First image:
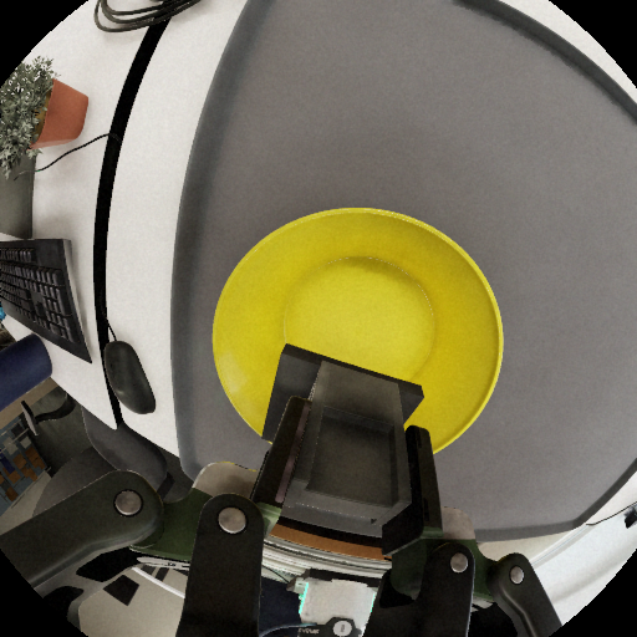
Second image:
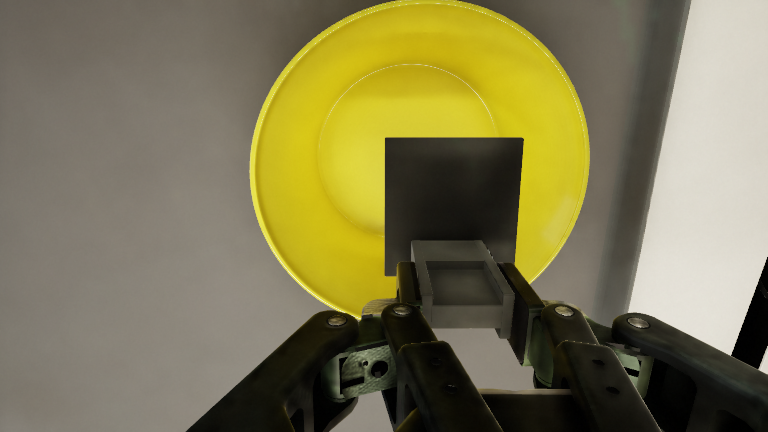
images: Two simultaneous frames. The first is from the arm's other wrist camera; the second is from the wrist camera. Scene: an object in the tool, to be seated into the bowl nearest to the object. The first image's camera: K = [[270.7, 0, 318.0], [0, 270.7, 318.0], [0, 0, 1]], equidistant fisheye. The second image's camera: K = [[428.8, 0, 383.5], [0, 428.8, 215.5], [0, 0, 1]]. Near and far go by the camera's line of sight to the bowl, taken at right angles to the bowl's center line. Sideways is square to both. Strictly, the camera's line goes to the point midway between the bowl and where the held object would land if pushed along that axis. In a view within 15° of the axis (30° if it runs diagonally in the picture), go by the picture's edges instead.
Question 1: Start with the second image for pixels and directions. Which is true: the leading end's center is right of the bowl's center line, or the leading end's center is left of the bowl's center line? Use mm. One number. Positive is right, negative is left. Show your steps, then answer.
Leading end at (450, 206), bowl at (422, 187)
Gap along the axis ≈ 36.6 mm
Pushed straight in, it lands at (436, 182)
Its miss has a component of 15.4 px right
Scale that way ≈ 1.93 px/mm
Offset = 15.4 / 1.93 = 8.0 mm
So: +8.0

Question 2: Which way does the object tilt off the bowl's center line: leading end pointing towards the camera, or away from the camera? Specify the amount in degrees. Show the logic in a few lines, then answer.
Leading end at (450, 206)
50 mm back along its center line: (473, 250)
If it were straight, that would be at (479, 258)
The difference has a component of 9.6 px towards the camera
At about 2.63 px/mm, that's 9.6 / 2.63 = 3.7 mm
Its tail end leans asin(3.7 / 50) = 4° that way, so its leading end points away from the camera
So: Away, 4°
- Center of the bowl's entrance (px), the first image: (355, 374)
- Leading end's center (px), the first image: (333, 416)
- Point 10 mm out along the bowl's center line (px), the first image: (354, 384)
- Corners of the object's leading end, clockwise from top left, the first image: (286, 342), (421, 384), (366, 465), (262, 435)
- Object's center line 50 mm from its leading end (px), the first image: (316, 516)
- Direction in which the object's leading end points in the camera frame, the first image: [0.14, -0.41, 0.90]
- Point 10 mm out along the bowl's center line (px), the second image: (424, 193)
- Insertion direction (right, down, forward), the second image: [-0.05, -0.37, 0.93]
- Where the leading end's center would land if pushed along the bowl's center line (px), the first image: (341, 374)

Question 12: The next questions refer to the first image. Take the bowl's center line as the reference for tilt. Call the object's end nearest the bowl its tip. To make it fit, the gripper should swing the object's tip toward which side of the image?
Right
